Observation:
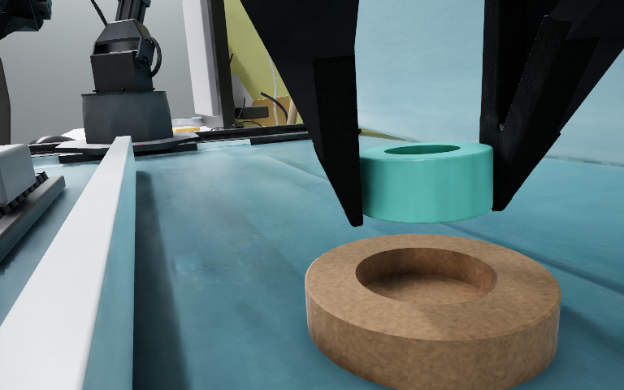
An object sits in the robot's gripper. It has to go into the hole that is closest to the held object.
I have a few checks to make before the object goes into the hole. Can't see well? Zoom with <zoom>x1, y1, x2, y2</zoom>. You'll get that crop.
<zoom>300, 40, 600, 340</zoom>
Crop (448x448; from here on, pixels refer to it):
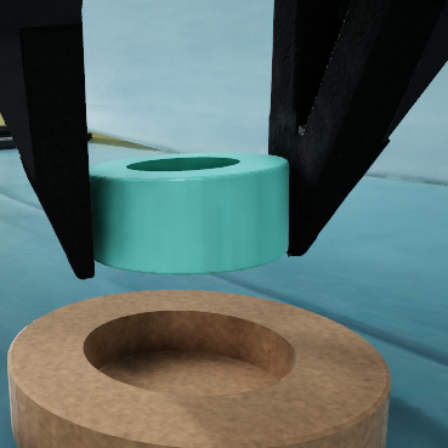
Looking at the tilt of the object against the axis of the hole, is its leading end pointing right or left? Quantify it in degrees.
Right, 1 deg
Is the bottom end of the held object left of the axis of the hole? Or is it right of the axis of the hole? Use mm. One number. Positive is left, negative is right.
0
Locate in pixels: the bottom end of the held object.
[183, 248]
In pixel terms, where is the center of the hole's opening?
[185, 346]
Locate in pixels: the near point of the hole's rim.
[185, 395]
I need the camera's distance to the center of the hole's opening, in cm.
15.3 cm
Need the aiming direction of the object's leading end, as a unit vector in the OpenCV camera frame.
[0.08, 0.97, 0.21]
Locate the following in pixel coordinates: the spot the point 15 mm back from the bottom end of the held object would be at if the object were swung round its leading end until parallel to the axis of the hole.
[184, 182]
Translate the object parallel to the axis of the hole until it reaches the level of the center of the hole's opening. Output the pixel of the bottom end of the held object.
[183, 342]
